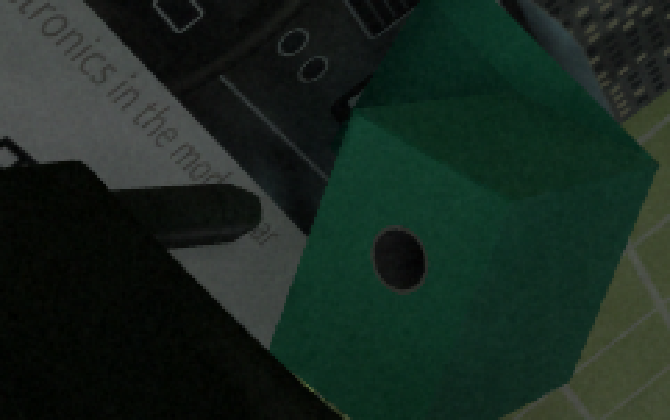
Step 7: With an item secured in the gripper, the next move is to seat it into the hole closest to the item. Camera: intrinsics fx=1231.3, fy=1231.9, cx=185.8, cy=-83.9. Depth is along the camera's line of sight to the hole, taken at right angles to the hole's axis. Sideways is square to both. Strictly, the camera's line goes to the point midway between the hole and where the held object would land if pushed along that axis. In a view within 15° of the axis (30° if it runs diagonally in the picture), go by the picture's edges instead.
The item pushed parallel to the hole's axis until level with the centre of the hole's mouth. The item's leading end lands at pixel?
(396, 181)
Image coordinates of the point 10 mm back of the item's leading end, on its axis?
(181, 216)
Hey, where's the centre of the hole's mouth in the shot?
(399, 259)
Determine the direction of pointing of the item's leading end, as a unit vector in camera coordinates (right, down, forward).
[0.70, 0.11, 0.71]
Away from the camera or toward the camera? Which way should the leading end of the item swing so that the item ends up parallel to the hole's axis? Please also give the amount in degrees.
2° away
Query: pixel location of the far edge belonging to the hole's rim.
(375, 264)
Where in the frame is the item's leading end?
(248, 210)
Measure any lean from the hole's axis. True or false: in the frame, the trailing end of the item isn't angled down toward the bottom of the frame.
True
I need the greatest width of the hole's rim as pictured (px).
62
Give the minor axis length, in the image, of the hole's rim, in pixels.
49
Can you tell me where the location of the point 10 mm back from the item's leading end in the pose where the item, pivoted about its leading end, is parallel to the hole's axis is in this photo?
(184, 223)
